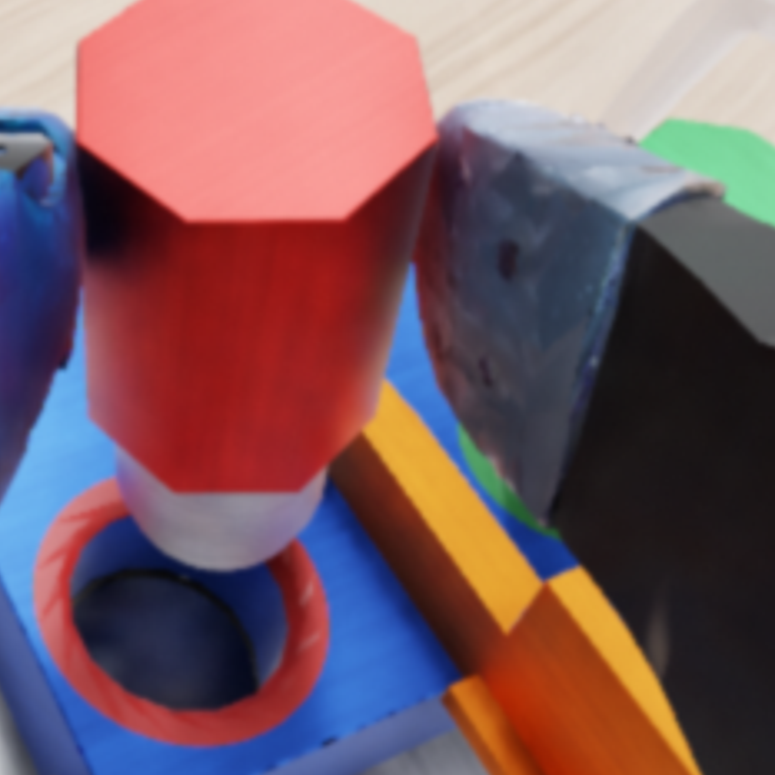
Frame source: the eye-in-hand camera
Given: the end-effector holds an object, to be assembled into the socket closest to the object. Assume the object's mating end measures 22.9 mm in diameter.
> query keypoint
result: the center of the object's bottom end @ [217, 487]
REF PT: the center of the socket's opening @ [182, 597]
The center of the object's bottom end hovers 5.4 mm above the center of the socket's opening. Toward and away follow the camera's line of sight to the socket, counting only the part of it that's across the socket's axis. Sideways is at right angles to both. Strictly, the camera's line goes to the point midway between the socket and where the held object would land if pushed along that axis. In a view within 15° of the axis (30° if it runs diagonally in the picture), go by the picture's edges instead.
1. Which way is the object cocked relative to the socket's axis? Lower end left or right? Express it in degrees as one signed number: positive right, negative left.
8
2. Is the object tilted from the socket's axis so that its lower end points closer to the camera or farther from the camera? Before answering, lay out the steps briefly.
If it were straight, the object would be seen about 37° from end-on
It's seen about 29° from end-on
Its upper end leans 37 - 29 = 8° closer to the camera, so its lower end points farther from the camera
So: Farther
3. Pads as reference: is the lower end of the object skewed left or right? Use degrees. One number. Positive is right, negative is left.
0
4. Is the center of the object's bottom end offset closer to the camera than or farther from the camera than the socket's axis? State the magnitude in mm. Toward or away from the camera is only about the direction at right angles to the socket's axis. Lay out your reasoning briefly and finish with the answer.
Lower end at [217, 487], socket at [182, 597]
Gap along the axis ≈ 5.4 mm
Pushed straight in, it lands at [206, 513]
Its miss has a component of 86.3 px farther from the camera
Scale that way ≈ 7.56 px/mm
Offset = 86.3 / 7.56 = 11.4 mm
So: Farther, 11.4 mm
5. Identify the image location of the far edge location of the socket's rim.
[218, 506]
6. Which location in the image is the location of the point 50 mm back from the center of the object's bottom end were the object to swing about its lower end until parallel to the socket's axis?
[343, 169]
